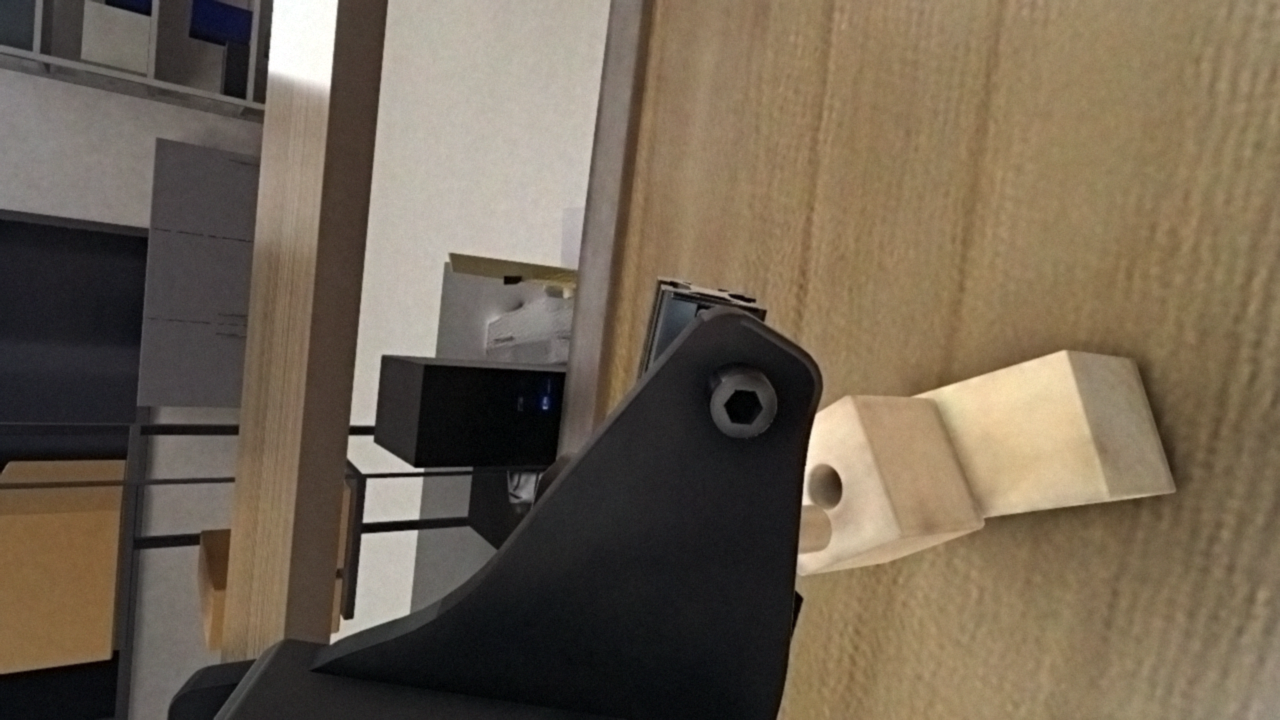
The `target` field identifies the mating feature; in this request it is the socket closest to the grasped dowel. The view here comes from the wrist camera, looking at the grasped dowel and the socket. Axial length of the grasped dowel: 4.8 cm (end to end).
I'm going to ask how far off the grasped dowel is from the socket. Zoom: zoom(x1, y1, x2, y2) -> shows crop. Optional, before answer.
zoom(740, 380, 980, 620)
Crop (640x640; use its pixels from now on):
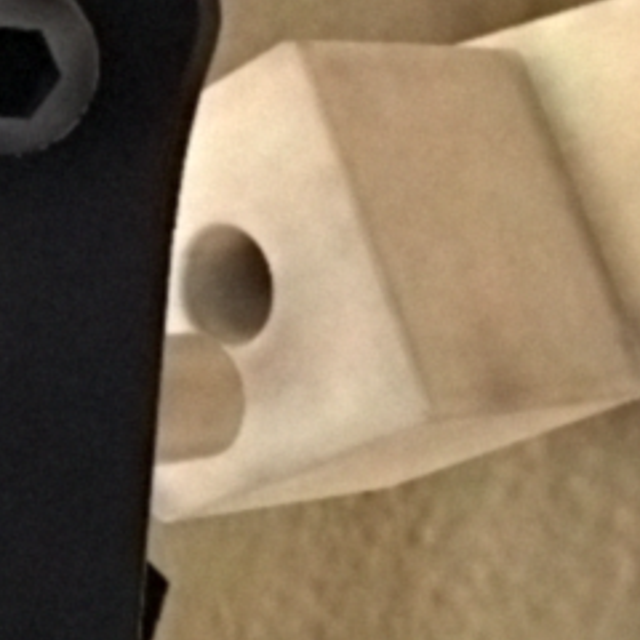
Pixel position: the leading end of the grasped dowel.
(200,394)
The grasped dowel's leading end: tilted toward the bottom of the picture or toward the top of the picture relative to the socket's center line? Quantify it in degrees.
1° up
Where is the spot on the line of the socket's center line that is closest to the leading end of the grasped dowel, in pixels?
(159,289)
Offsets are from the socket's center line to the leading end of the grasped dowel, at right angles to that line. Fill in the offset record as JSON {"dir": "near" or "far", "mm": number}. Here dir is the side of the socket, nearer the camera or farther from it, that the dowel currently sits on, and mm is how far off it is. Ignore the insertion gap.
{"dir": "near", "mm": 2.9}
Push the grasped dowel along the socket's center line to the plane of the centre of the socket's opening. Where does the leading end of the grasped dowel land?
(264,388)
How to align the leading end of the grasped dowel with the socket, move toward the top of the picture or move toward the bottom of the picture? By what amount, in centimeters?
0.80 cm up
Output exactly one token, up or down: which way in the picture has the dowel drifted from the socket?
down
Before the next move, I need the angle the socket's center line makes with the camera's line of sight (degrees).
42
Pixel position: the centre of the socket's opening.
(222,285)
